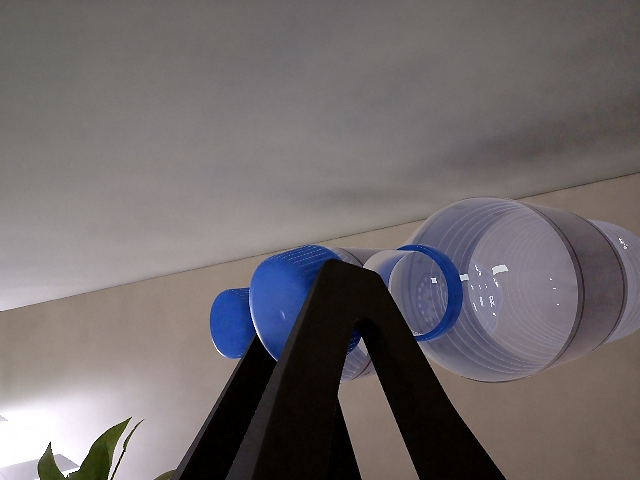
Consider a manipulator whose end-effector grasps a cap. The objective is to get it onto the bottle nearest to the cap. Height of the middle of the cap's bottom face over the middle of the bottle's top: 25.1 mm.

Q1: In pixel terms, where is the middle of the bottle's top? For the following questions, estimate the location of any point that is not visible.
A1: [388, 294]
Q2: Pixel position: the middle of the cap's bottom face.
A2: [321, 301]
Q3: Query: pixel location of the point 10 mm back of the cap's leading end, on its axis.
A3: [291, 312]
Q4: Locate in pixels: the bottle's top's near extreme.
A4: [426, 291]
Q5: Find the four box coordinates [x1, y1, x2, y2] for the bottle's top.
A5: [356, 250, 426, 339]
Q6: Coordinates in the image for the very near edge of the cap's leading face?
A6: [362, 299]
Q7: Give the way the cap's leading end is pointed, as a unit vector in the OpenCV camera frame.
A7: [0.74, -0.18, 0.65]
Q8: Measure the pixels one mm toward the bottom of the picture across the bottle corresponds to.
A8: 3.5
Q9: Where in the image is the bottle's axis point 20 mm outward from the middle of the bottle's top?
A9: [340, 297]
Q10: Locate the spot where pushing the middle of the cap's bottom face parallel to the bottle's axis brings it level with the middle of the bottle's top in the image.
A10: [384, 296]
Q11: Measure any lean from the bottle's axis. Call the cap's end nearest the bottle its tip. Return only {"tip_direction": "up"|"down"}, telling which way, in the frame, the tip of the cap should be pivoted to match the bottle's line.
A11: {"tip_direction": "down"}
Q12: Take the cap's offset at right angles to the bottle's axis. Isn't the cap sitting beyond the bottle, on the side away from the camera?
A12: Yes
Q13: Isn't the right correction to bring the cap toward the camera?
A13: Yes
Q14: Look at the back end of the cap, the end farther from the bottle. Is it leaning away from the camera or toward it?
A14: Away
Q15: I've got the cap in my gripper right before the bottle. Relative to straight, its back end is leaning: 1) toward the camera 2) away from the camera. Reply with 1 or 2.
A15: 2
